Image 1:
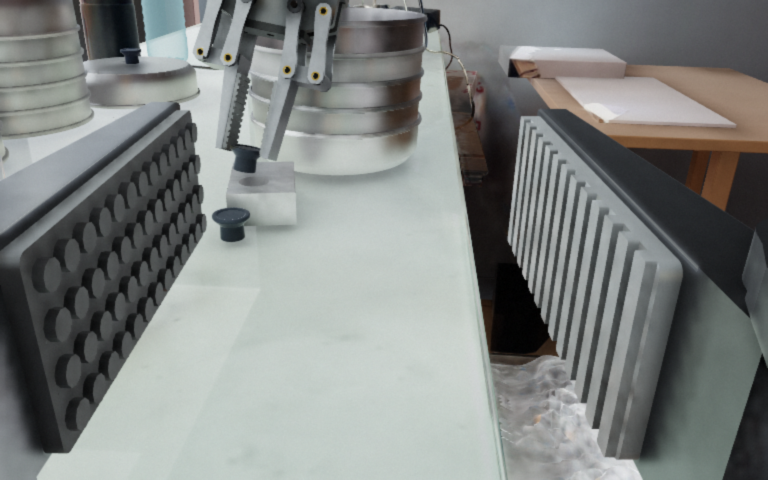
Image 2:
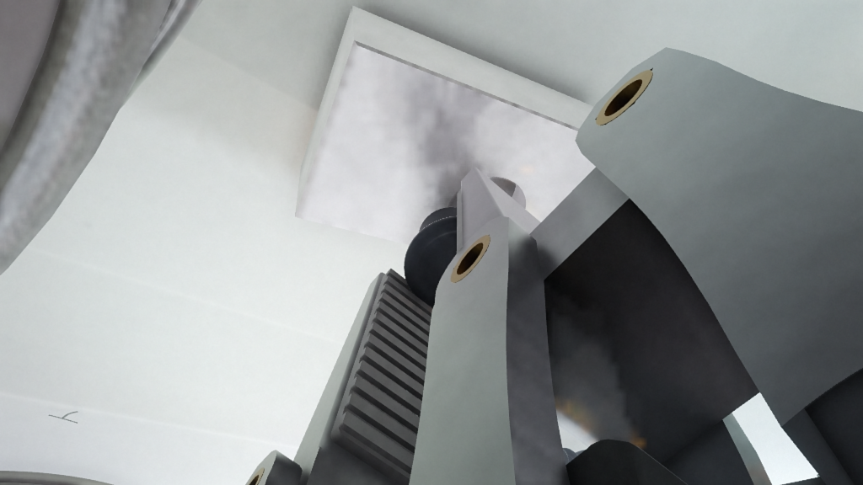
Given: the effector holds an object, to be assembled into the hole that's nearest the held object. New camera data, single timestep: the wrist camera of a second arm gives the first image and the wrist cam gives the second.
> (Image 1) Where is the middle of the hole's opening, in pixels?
[253, 181]

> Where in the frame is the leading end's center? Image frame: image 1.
[244, 170]

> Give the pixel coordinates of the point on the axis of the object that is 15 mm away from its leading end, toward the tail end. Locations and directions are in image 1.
[247, 150]

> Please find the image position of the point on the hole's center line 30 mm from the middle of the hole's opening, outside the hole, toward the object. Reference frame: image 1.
[251, 140]

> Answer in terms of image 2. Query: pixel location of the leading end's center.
[449, 235]

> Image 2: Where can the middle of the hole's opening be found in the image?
[486, 210]

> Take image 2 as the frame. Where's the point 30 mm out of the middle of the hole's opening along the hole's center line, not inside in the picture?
[516, 293]

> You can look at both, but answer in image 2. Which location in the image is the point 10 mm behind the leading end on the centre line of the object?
[454, 253]

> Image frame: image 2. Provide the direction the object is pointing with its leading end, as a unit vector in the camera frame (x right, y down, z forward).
[-0.08, -0.46, 0.88]

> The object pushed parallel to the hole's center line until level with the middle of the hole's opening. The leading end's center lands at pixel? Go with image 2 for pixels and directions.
[446, 222]

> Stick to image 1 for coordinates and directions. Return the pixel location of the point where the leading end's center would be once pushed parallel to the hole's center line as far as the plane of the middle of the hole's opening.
[244, 177]

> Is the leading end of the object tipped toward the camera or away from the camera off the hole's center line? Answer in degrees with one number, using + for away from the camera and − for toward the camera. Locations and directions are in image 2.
14

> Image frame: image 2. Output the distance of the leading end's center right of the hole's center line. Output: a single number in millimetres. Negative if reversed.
-11.1

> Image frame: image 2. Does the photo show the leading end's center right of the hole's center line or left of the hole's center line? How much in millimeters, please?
Left, 11.1 mm
